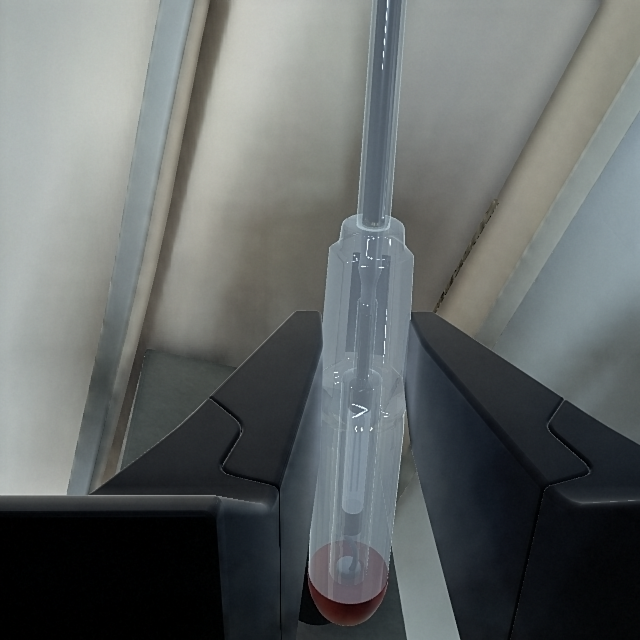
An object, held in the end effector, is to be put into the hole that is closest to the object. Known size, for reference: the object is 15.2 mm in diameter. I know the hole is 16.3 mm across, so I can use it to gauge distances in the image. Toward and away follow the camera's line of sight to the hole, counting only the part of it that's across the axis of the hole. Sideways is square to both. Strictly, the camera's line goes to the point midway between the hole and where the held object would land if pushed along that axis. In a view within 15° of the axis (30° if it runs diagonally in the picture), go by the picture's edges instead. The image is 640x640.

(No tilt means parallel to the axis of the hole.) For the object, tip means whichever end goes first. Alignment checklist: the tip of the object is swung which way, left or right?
right

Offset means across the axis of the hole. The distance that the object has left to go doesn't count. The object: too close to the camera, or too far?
Too close

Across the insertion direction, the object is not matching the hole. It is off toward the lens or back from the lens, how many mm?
Toward the lens, 9 mm.

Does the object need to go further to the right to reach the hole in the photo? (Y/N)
N

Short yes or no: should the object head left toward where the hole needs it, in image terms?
Yes
